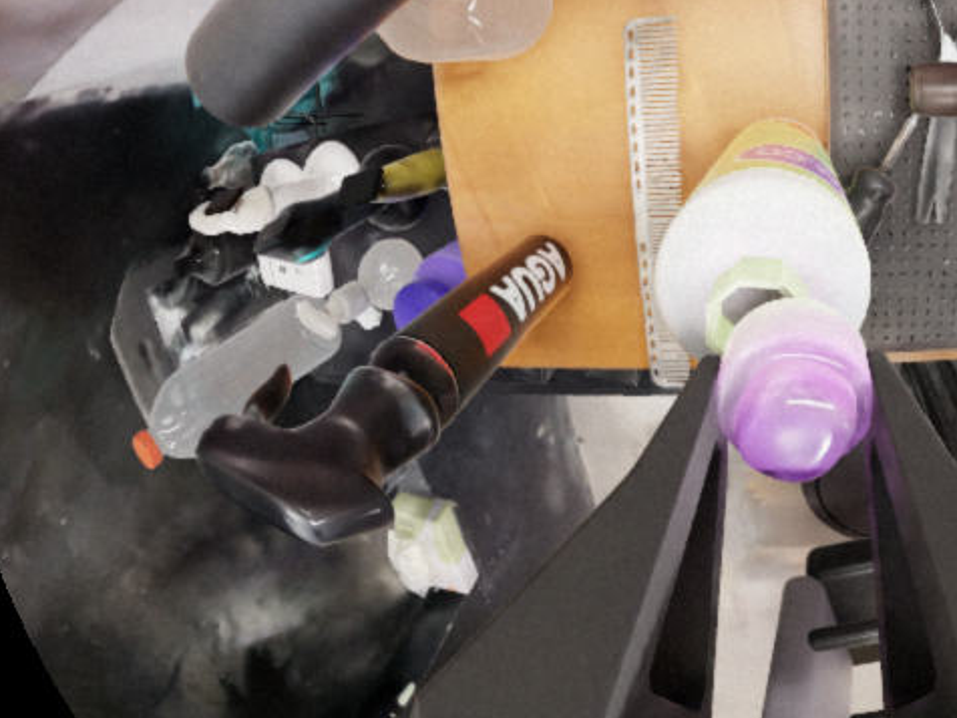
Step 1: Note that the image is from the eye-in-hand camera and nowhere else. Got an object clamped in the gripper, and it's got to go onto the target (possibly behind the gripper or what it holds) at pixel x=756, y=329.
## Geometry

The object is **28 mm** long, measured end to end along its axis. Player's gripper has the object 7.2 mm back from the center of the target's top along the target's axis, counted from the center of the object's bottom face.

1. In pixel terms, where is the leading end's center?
[795, 360]
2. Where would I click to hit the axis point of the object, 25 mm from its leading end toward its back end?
[793, 437]
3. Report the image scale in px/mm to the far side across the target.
4.4
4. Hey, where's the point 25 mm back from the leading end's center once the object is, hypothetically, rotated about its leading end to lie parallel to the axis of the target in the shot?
[795, 438]
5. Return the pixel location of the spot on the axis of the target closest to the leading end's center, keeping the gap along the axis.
[754, 345]
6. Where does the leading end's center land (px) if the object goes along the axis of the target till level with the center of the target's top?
[795, 343]
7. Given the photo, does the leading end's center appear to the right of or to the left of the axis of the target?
right
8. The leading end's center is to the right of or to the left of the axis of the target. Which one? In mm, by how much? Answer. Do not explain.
right, 8.0 mm
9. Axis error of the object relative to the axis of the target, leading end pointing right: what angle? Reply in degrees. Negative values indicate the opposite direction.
+1
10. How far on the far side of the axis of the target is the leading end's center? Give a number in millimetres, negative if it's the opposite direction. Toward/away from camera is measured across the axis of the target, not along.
+2.9
